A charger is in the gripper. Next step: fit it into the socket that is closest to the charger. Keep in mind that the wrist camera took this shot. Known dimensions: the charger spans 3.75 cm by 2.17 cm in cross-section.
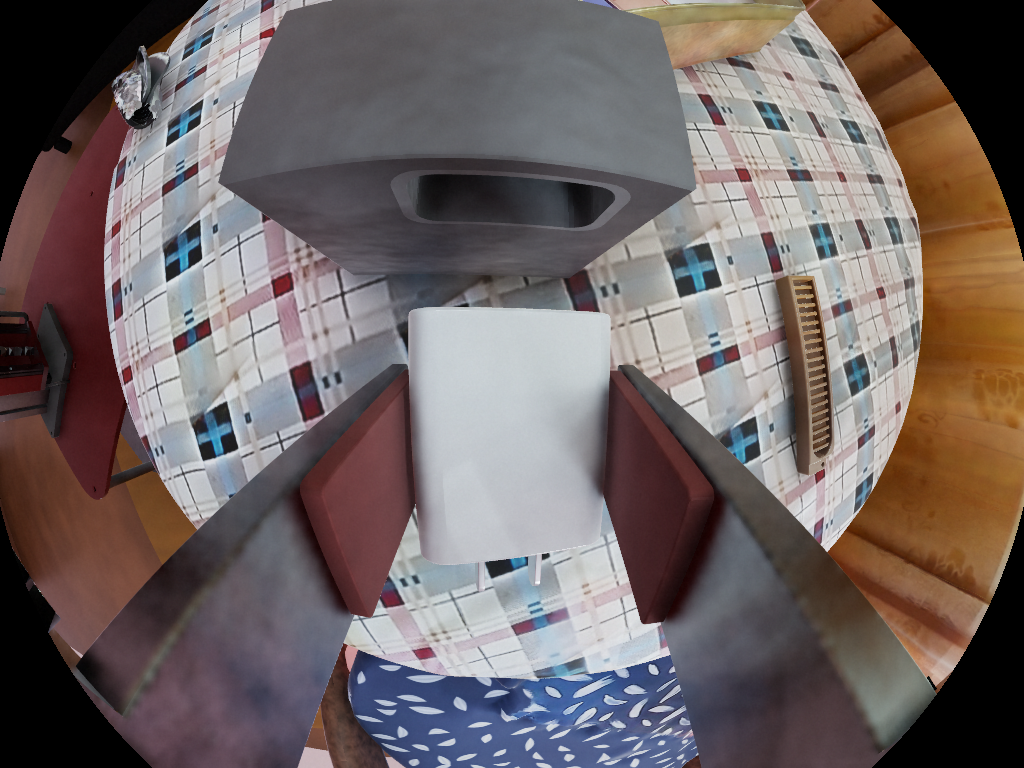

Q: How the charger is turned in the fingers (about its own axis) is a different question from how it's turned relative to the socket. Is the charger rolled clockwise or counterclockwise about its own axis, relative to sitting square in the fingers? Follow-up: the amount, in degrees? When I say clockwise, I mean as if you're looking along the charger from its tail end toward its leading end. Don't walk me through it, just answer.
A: clockwise, 16°
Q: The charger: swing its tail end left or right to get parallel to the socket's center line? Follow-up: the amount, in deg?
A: left, 1°
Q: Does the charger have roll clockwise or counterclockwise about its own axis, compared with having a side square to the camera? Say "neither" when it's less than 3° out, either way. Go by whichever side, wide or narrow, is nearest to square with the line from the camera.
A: clockwise
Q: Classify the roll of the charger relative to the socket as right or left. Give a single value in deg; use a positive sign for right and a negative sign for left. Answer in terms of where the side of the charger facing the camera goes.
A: 7
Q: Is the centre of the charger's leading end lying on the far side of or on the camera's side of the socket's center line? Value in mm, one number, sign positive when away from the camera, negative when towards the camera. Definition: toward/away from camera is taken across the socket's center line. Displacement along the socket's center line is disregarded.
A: 2.5
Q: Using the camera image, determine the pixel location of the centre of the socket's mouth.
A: [509, 203]
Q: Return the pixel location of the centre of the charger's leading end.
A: [507, 313]
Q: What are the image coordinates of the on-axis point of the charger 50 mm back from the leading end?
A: [507, 549]
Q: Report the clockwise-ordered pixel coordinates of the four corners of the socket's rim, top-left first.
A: [401, 175], [625, 190], [585, 229], [418, 221]
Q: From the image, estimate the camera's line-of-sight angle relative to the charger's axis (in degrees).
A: 84°
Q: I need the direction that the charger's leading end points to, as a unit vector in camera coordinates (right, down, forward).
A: [0.00, -1.00, -0.09]
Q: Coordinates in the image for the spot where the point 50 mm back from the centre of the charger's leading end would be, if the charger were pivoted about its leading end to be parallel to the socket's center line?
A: [503, 550]
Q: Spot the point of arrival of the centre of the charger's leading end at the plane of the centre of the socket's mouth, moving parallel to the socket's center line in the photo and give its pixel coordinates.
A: [509, 208]
